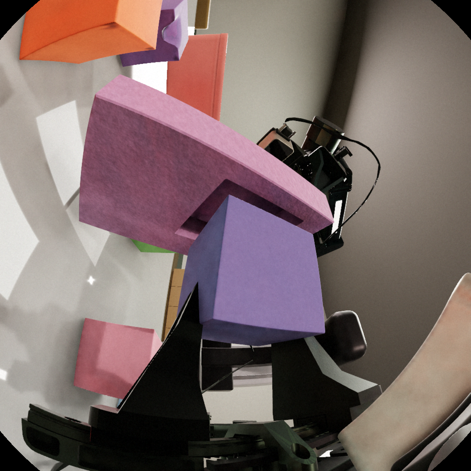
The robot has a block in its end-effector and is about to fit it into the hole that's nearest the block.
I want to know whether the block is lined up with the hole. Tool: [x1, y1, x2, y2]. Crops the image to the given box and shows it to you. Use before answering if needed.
[130, 110, 380, 360]
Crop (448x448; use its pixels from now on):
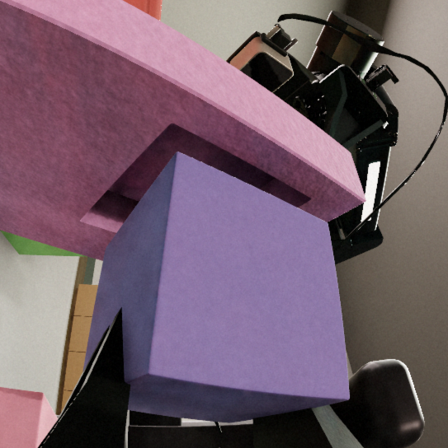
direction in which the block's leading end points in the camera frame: [0.06, -0.81, 0.59]
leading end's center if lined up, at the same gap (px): (194, 237)
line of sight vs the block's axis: 56°
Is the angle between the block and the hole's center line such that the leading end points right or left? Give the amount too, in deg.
right, 4°
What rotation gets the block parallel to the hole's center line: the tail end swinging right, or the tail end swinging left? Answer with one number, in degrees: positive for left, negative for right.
-4
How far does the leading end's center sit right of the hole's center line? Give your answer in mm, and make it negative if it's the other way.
6.3
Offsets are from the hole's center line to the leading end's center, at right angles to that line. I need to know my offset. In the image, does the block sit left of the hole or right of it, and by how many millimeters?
Right of it, 6.3 mm
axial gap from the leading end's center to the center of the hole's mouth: 11.7 mm
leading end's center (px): (212, 236)
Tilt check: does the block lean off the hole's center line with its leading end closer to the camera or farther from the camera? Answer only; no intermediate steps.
farther
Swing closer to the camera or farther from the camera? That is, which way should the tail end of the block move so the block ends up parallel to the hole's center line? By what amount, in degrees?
farther, 6°
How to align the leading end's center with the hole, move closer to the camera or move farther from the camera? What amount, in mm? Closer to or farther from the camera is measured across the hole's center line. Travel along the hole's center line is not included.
farther, 0.6 mm
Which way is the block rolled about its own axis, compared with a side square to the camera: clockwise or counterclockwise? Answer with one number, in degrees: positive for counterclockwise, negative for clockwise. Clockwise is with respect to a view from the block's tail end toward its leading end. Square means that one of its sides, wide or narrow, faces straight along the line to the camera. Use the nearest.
-31
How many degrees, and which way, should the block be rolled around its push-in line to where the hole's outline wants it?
8° clockwise.
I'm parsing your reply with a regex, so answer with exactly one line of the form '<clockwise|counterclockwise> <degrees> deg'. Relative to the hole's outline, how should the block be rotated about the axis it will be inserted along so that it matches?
clockwise 8 deg
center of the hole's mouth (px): (193, 210)
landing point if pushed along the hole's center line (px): (210, 209)
